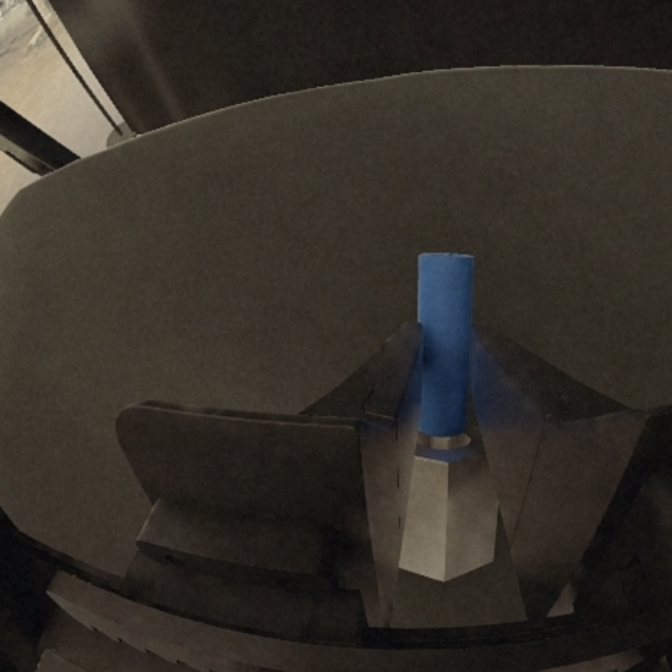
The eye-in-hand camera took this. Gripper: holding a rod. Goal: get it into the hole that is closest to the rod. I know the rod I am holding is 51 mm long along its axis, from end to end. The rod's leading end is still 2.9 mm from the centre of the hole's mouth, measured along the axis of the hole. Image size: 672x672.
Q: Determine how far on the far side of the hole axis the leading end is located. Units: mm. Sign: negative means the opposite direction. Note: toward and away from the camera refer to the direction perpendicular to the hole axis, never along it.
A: 0.6
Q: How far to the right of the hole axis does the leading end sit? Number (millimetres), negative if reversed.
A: -0.2
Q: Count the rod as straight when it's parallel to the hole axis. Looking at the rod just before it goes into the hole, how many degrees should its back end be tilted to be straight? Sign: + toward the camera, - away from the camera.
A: -9°
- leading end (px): [442, 428]
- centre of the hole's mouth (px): [442, 438]
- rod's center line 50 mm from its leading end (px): [446, 256]
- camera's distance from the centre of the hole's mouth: 12.4 cm
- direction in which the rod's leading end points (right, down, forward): [-0.02, 0.99, 0.15]
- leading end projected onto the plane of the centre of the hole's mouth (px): [442, 438]
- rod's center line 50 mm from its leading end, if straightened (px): [445, 256]
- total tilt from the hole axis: 9°
